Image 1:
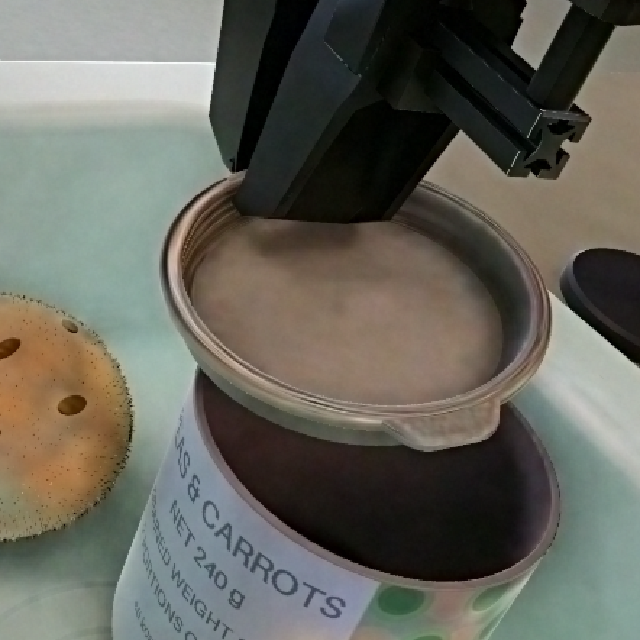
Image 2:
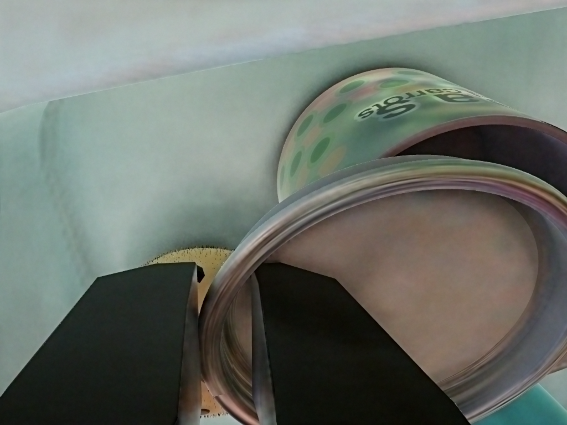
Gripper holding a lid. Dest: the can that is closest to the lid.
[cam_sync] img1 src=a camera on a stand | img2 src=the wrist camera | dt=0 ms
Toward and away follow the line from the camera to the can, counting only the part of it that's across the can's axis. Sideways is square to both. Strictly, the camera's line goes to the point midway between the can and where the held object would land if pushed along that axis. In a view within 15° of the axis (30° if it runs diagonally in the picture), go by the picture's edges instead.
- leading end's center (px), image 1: (347, 314)
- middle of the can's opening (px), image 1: (380, 430)
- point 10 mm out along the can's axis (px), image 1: (403, 385)
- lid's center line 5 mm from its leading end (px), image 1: (352, 292)
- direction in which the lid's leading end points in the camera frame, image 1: [-0.12, 0.75, 0.64]
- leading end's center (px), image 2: (385, 300)
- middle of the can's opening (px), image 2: (466, 274)
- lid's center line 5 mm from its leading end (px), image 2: (393, 321)
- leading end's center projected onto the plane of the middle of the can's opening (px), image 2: (371, 274)
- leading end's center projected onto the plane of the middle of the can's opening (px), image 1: (330, 352)
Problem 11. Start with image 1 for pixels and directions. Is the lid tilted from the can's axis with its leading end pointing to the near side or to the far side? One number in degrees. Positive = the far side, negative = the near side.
9
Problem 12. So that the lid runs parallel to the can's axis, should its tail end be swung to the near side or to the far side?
far side
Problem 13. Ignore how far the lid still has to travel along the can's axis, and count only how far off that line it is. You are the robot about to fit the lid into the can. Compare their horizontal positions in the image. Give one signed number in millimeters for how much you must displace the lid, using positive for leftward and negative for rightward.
-13.1 mm
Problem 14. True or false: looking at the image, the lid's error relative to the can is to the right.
False
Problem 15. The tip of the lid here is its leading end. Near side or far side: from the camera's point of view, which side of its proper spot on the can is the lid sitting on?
Far side
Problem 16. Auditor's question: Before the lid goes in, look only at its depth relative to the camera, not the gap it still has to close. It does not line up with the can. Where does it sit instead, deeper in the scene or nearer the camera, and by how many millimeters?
Deeper in the scene, 13.7 mm
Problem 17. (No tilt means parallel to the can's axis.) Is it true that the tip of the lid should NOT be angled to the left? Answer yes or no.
no
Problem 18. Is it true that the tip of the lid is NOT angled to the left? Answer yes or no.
yes
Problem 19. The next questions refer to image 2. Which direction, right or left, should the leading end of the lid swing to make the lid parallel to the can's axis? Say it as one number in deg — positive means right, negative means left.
-6
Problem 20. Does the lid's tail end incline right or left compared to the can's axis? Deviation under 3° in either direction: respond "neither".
left
